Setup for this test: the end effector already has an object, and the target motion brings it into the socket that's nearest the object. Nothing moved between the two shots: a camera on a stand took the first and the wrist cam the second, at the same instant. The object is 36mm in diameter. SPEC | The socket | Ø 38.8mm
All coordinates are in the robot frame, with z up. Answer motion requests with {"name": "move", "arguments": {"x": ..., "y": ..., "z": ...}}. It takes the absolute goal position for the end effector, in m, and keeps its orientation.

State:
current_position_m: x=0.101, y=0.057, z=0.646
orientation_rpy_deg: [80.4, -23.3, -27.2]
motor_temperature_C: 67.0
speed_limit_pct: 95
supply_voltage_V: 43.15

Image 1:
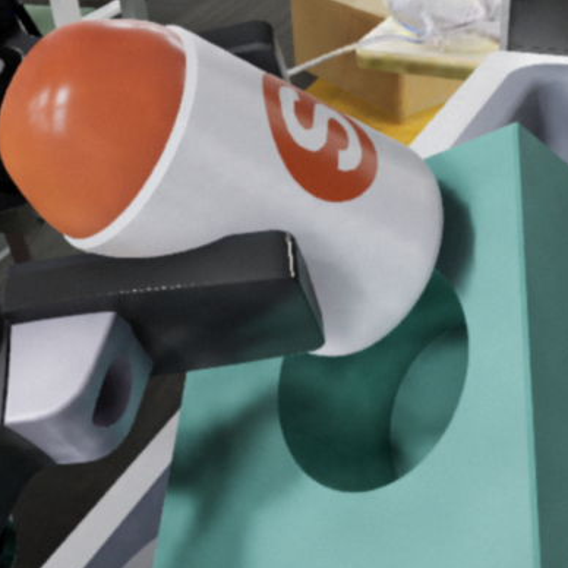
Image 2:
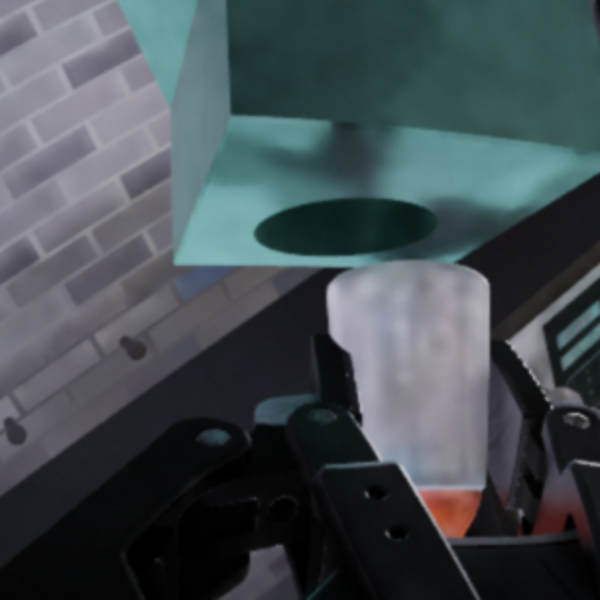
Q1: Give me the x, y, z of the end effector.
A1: x=0.101, y=0.057, z=0.646
